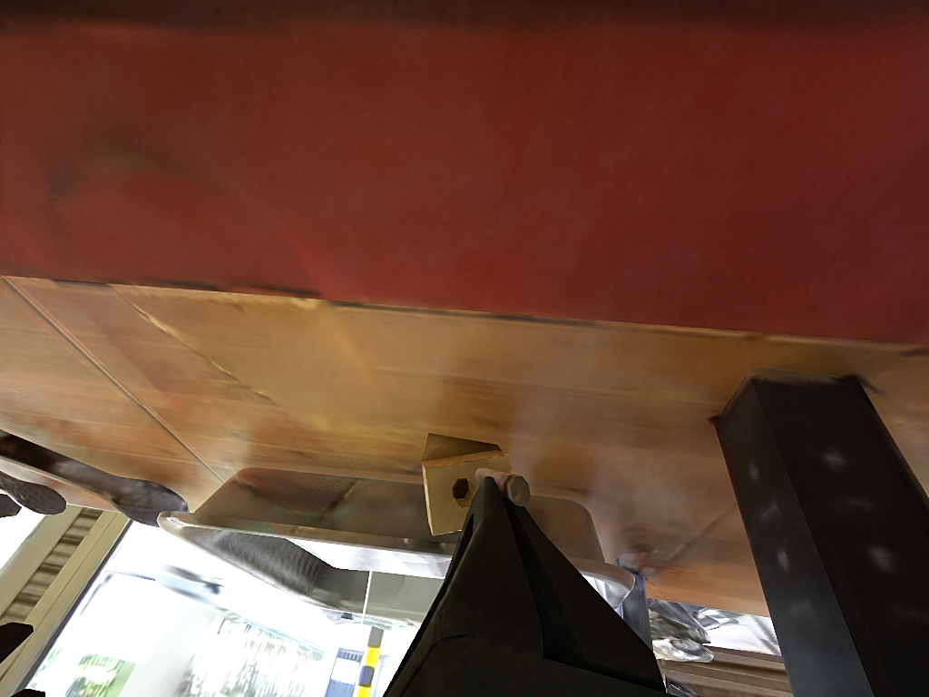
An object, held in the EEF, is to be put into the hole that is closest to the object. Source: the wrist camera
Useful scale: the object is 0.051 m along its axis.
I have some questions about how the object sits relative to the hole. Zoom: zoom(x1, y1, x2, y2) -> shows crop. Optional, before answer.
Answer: zoom(400, 400, 530, 530)
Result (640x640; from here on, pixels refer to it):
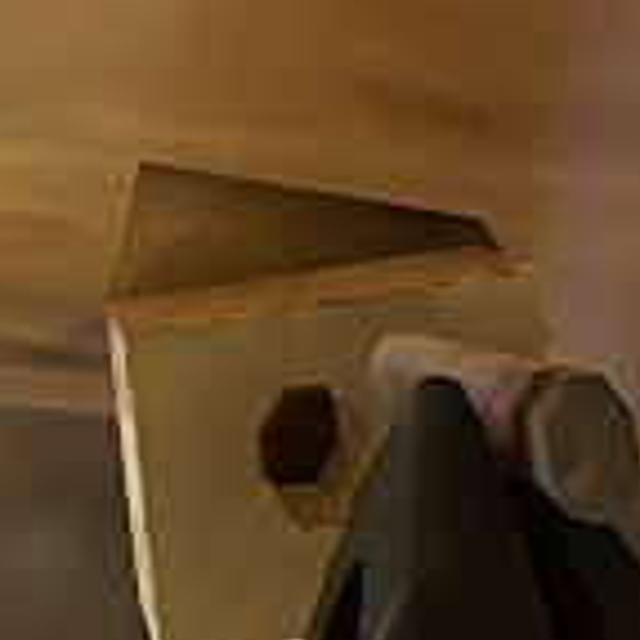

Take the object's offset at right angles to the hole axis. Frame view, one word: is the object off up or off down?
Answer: up

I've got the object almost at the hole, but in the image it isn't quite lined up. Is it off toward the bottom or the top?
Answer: top

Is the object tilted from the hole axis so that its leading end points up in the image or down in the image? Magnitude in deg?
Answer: Down, 4 deg

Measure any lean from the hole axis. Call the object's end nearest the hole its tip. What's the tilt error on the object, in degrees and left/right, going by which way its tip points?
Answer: 3° left

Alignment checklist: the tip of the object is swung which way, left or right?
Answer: left

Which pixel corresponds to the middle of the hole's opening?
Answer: x=316, y=456

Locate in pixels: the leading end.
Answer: x=400, y=386

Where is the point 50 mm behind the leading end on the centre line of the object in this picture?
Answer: x=597, y=447

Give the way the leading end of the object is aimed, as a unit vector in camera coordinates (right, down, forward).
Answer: [-0.22, 0.22, 0.95]

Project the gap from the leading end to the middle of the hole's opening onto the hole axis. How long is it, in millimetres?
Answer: Can't tell exactly from nearly end-on: about 19 to 43 mm. A side view would help.

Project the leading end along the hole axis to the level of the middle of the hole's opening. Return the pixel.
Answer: x=331, y=333
